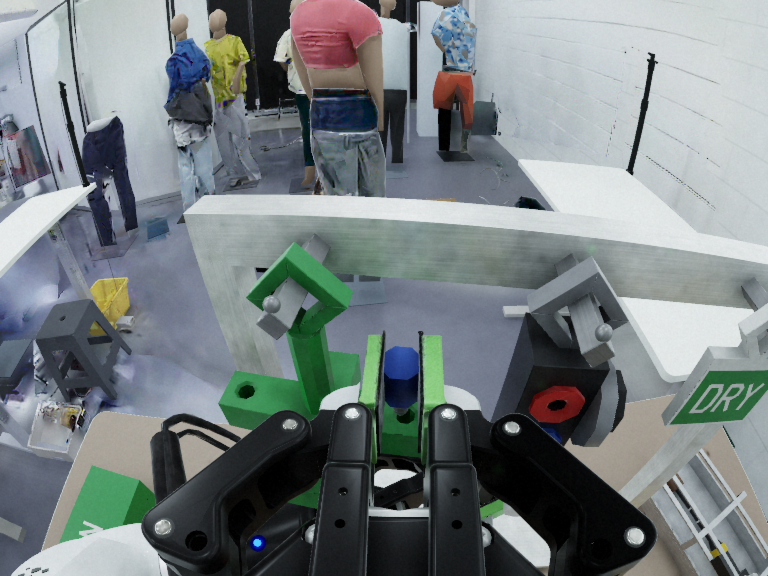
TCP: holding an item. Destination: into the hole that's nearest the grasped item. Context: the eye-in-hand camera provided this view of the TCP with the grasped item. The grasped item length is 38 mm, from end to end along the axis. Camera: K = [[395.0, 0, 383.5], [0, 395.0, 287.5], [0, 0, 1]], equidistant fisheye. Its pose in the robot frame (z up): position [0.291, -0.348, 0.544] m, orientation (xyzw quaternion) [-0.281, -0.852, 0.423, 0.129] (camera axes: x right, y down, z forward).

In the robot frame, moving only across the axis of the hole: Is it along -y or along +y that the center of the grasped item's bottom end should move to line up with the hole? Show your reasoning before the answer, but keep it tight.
Move right ≈ 2.3 mm, along [-0.77, 0.63, 0.00]
Move farther from the camera ≈ 6.7 mm, along [-0.63, -0.77, 0.00]
y: 2.3 × 0.63 + 6.7 × -0.77 = -3.7 mm
Answer: -y
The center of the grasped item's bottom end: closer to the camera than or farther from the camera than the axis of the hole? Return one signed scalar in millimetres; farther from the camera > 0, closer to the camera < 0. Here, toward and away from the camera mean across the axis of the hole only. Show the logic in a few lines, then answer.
Lower end at (400, 412), hole at (405, 414)
Gap along the axis ≈ 11.2 mm
Pushed straight in, it lands at (400, 425)
Its miss has a component of 11.5 px closer to the camera
Scale that way ≈ 1.72 px/mm
Offset = 11.5 / 1.72 = 6.7 mm
Answer: -6.7
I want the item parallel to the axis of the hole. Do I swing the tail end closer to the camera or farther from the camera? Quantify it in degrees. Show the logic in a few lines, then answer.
If it were straight, the item would be seen about 34° from end-on
It's seen about 30° from end-on
Its tail end leans 34 - 30 = 4° closer to the camera, so its lower end points farther from the camera
Answer: 4 deg farther
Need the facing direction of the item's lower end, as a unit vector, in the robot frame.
[-0.05, -0.06, -1.00]
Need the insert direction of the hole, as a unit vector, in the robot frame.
[0.00, 0.00, -1.00]
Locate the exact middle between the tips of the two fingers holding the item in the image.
(400, 359)
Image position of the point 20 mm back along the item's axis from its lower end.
(400, 388)
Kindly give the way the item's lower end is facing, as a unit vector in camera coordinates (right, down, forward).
[0.03, 0.74, 0.67]
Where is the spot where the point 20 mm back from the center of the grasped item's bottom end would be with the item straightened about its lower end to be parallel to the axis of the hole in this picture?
(401, 385)
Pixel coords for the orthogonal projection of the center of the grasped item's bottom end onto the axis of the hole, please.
(406, 400)
